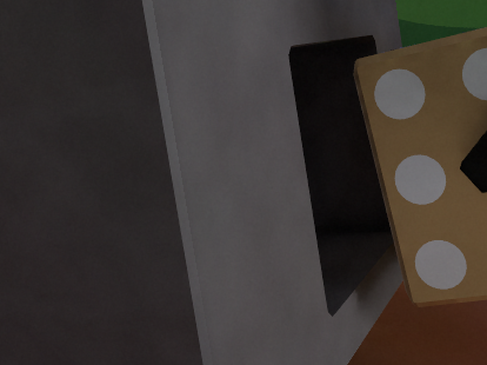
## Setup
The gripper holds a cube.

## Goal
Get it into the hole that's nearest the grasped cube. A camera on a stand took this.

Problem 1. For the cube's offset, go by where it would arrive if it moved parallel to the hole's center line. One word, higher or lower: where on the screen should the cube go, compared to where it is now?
higher
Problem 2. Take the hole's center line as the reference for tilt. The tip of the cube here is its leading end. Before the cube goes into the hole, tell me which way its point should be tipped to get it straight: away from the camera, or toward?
Away
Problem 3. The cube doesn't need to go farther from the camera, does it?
No, it doesn't.
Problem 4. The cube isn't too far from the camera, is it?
Yes, it is.
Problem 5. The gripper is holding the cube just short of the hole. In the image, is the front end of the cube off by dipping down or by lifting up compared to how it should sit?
down
